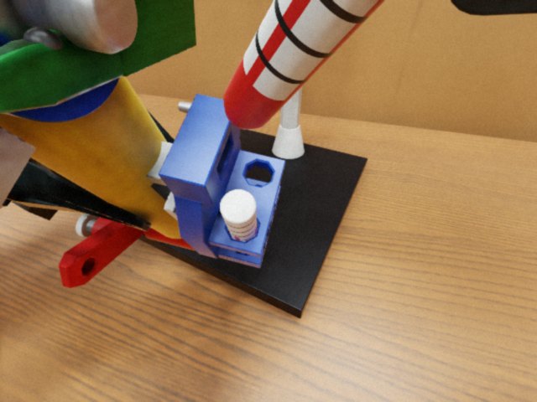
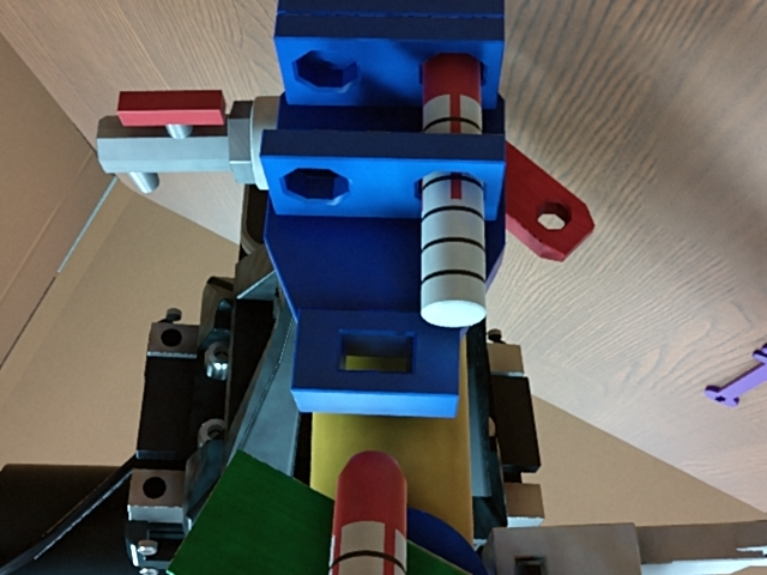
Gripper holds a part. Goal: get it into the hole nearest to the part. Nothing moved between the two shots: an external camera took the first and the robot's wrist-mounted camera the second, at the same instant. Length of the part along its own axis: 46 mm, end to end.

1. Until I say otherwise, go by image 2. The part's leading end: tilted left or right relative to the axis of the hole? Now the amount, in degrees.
right, 1°

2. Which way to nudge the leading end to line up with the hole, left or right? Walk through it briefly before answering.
Leading end at (372, 465), hole at (316, 186)
Gap along the axis ≈ 41.8 mm
Pushed straight in, it lands at (383, 188)
Its miss has a component of 66.6 px right
Scale that way ≈ 6.69 px/mm
Offset = 66.6 / 6.69 = 10.0 mm
Answer: left

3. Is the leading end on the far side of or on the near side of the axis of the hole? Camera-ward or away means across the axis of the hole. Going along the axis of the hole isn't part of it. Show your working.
Image 2: leading end at (372, 465), hole at (316, 186)
Image 1: leading end at (241, 113), hole at (258, 172)
Let g be the gap along the axis, d the offset away from image 2's camera, and s the offset to the right in image 2
s ≈ 10.0 mm
In image 2 it looks 35.8 mm out along the axis: 0.87 g + 0.49 d - 0.02 s = 35.8
In image 1 it looks -3.0 mm across the axis (right is positive): -0.93 d - 0.36 s = -3.0
Solving: g = 41.7 mm, d = -0.6 mm
Answer: near side

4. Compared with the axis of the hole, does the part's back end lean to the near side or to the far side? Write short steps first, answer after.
If it were straight, the part would be seen about 77° from end-on
It's seen about 51° from end-on
Its back end leans 77 - 51 = 26° to the near side, so its leading end points to the far side
Answer: near side
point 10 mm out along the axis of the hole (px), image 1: (258, 158)
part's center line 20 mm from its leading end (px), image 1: (303, 29)
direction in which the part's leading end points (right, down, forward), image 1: [-0.46, 0.21, 0.86]
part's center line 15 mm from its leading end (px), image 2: (367, 565)
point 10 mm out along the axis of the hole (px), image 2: (312, 246)
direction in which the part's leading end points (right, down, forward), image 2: [0.03, -0.64, 0.77]
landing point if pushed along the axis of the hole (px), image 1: (250, 198)
